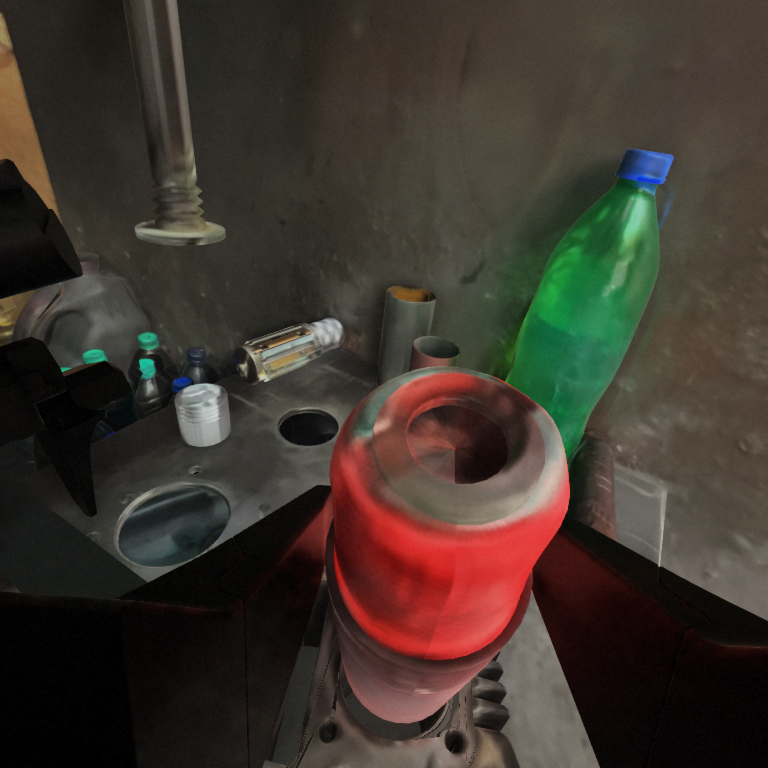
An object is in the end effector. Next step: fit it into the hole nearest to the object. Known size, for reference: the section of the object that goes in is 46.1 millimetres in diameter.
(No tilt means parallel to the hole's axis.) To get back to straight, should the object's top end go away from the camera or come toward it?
Away
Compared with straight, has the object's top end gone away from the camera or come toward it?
Toward
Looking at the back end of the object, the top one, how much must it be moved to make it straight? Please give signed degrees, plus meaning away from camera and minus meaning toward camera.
+14°
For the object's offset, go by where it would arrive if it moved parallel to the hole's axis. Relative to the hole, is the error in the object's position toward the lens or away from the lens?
Toward the lens
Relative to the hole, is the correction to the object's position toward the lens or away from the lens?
Away from the lens
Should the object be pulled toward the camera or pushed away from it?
pushed
